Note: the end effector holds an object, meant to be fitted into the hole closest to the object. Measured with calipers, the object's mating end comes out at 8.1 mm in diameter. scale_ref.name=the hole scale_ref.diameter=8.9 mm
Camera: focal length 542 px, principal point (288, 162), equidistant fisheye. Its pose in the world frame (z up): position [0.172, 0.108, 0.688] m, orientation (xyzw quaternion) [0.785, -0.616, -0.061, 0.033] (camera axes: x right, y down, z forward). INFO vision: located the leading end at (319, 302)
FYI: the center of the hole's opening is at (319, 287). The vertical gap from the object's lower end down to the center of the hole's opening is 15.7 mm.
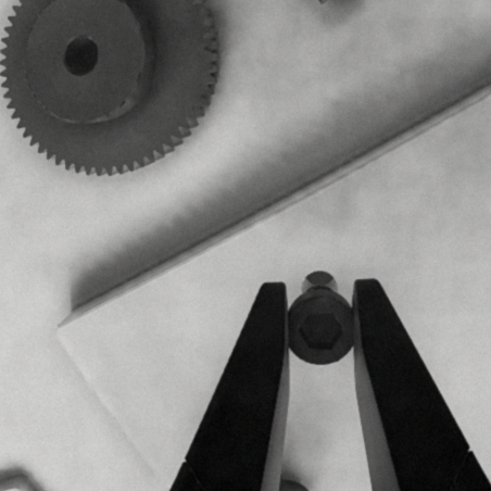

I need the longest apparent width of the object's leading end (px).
37 px

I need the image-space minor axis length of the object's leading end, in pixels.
35 px

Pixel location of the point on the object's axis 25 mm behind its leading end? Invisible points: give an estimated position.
(320, 327)

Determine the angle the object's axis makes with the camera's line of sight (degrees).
10 degrees

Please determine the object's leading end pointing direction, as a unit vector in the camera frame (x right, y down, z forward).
[0.05, 0.08, 1.00]

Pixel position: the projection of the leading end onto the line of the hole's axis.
(319, 311)

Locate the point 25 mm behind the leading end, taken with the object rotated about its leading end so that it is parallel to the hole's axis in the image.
(319, 353)

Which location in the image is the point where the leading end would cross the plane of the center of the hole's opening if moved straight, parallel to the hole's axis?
(319, 279)

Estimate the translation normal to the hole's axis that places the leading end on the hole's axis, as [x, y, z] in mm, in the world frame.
[-2.2, -0.5, 0.0]

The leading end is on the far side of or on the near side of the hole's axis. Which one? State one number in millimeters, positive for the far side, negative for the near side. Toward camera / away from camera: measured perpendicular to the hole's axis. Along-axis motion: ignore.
-2.2

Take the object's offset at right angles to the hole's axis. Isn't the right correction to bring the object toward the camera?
No

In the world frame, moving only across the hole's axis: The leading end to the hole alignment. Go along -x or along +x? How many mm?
-x, 2.2 mm

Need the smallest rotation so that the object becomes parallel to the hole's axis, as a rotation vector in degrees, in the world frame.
[2, -12, 0]

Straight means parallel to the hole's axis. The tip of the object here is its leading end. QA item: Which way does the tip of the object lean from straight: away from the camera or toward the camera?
The tip leans 12° away from the camera.

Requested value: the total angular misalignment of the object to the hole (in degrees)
12 degrees
